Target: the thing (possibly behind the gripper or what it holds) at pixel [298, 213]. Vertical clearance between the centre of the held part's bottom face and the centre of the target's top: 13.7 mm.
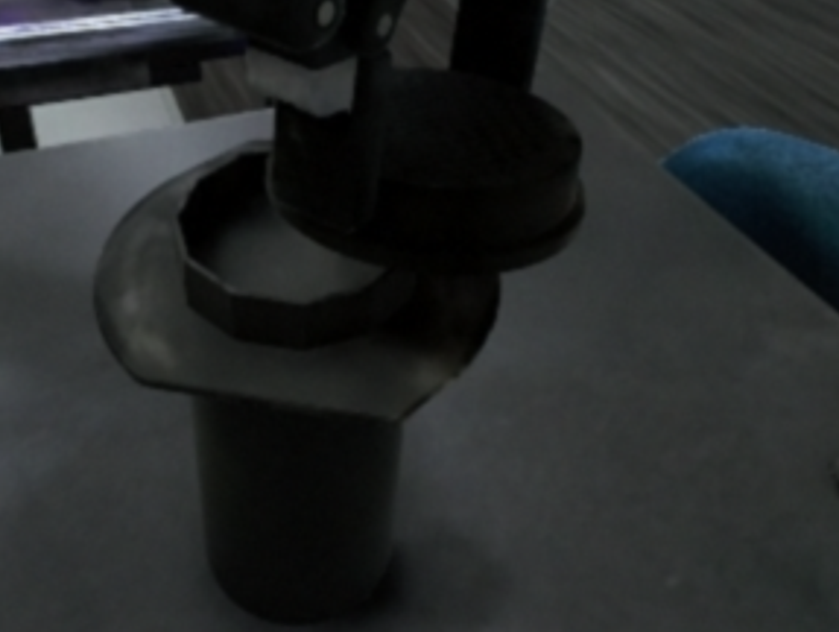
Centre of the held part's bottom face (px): (422, 187)
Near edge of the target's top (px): (285, 304)
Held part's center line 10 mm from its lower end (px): (427, 149)
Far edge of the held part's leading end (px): (414, 122)
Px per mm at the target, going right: 4.0
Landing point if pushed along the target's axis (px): (417, 232)
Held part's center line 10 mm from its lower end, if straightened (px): (425, 152)

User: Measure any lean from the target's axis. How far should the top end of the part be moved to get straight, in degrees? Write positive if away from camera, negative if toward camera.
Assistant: -8°

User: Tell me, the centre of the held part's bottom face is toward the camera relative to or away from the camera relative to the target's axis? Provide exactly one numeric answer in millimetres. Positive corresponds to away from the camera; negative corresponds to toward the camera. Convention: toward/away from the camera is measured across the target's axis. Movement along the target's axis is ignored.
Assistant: -4.9

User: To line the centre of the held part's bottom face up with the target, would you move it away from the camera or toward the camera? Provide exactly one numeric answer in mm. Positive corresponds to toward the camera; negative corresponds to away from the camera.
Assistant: -4.9
